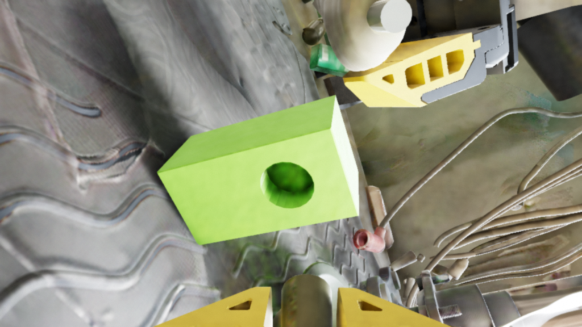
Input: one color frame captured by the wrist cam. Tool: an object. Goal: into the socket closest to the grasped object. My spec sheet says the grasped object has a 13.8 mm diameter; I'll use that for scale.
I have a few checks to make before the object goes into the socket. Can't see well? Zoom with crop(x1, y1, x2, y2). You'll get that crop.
crop(180, 97, 410, 327)
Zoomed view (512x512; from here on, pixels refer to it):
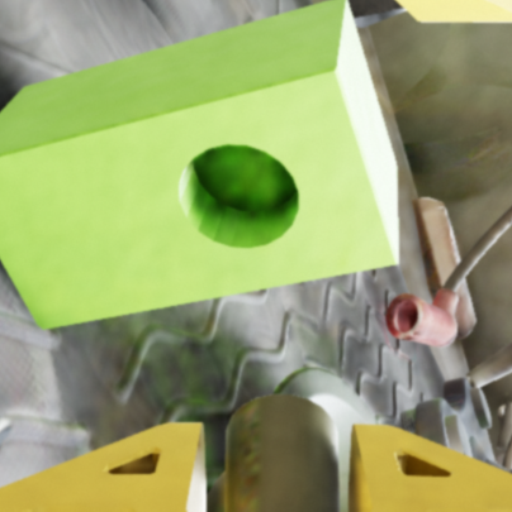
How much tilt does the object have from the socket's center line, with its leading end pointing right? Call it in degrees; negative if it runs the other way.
-6.2
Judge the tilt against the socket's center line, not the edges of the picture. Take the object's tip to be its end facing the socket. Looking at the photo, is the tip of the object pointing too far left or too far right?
It's pointing too far left.
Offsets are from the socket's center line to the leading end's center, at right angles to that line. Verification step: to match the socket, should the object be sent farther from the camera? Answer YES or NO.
NO
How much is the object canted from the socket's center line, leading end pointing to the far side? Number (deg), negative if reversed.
3.3
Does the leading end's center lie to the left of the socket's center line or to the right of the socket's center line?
right
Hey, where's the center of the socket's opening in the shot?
(238, 198)
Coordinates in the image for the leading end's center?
(281, 433)
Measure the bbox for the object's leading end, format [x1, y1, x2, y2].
[226, 392, 336, 473]
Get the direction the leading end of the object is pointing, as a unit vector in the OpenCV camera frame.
[0.03, -0.44, 0.89]
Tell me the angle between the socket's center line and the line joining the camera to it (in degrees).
33.4°
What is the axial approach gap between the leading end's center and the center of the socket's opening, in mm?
34.5 mm
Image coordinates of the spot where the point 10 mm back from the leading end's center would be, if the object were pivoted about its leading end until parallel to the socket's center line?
(271, 502)
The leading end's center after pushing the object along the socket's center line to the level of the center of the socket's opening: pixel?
(305, 267)
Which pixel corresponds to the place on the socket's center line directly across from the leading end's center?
(192, 350)
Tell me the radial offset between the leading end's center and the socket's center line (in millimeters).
16.4 mm
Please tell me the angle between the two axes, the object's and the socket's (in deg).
7.0°
